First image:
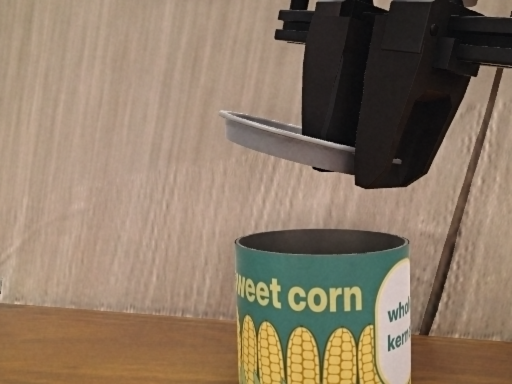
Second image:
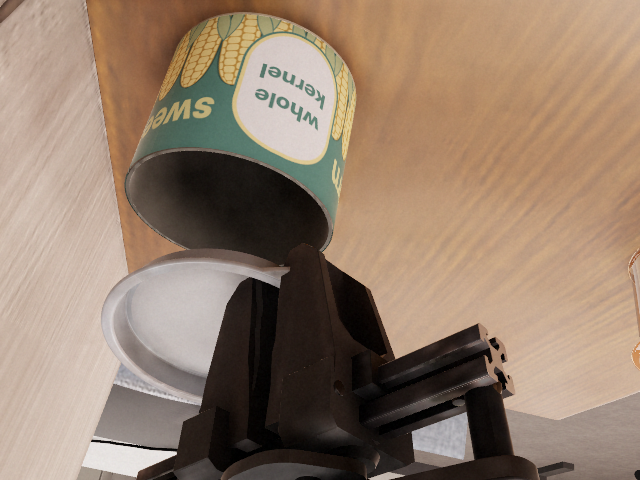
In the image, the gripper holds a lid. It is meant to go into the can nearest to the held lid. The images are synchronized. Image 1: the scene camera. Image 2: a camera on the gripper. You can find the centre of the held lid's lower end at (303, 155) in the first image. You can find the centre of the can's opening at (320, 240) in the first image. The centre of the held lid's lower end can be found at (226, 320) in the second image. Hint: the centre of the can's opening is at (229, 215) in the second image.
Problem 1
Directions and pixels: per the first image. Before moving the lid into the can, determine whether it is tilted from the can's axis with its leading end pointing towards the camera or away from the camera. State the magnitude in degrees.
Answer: 5° away
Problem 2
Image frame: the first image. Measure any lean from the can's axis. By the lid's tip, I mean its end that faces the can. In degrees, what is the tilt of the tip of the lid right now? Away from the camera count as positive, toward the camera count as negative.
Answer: +5°
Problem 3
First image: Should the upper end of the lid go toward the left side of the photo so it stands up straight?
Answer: Yes
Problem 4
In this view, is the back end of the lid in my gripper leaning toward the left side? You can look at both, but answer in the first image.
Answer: No
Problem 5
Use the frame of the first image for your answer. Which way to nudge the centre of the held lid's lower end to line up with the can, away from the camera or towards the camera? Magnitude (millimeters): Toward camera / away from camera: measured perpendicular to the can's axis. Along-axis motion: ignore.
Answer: 6.2 mm away
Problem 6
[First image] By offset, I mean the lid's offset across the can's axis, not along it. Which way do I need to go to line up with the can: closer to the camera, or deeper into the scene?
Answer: Deeper into the scene.
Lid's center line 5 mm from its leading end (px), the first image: (307, 142)
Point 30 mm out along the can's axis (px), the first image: (318, 161)
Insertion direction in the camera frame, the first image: [0.03, 1.00, 0.06]
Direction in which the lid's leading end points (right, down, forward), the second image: [0.07, -0.69, 0.72]
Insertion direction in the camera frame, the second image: [0.16, -0.85, 0.49]
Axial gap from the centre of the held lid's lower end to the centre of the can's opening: 32.2 mm
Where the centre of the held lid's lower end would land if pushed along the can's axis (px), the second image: (251, 226)
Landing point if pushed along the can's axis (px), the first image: (305, 243)
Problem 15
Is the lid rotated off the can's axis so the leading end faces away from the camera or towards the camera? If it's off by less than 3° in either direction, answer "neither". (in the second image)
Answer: Away
